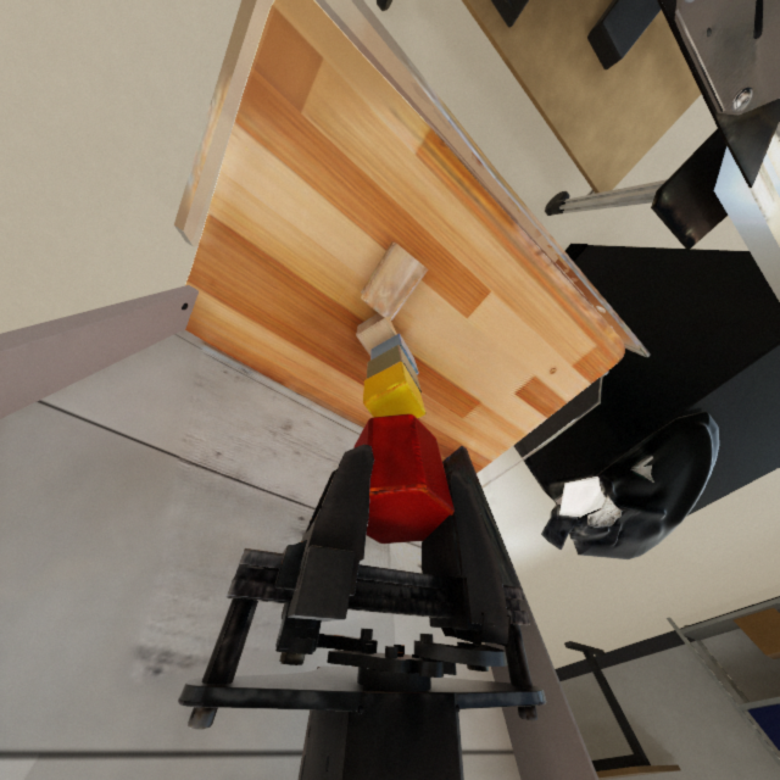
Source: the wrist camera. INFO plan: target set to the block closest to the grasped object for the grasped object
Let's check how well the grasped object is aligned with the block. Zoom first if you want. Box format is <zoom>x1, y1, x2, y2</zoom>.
<zoom>270, 330, 490, 550</zoom>
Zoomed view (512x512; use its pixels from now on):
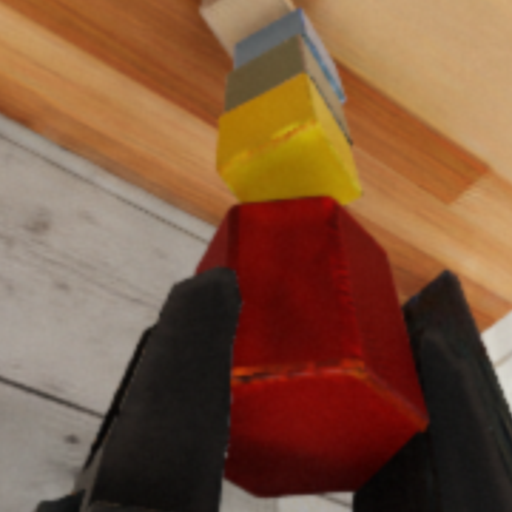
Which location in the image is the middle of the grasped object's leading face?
x=290, y=262
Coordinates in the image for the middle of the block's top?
x=290, y=185
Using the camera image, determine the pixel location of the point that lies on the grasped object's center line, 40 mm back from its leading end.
x=302, y=437
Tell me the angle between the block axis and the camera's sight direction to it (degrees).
36 degrees
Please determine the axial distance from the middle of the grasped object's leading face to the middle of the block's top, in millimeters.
26 mm
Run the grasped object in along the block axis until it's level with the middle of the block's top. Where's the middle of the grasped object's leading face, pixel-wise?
x=284, y=192
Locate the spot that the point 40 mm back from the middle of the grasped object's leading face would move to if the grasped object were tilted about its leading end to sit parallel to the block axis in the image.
x=307, y=430
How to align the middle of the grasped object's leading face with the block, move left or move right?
right
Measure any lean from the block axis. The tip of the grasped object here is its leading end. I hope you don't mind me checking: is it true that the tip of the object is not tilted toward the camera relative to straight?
No
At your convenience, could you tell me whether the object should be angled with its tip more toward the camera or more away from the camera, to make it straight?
Away
